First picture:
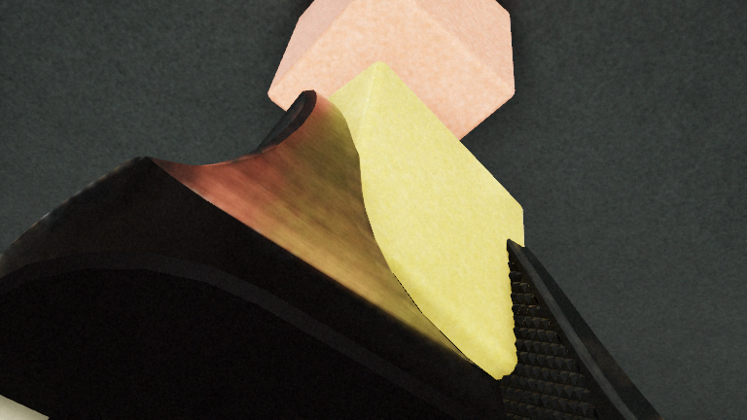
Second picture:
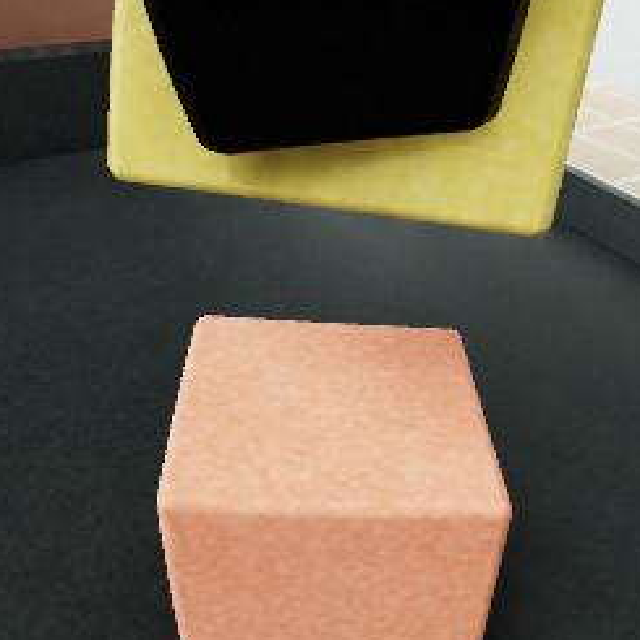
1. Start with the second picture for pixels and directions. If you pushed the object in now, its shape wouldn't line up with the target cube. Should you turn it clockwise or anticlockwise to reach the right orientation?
Turn it anticlockwise.
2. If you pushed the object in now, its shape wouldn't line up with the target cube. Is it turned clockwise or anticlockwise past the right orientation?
It's turned clockwise past it.
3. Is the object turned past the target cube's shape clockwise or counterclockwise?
clockwise
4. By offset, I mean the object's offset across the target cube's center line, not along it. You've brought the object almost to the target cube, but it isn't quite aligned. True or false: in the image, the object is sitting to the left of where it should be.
True
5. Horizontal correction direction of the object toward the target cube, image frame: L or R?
R
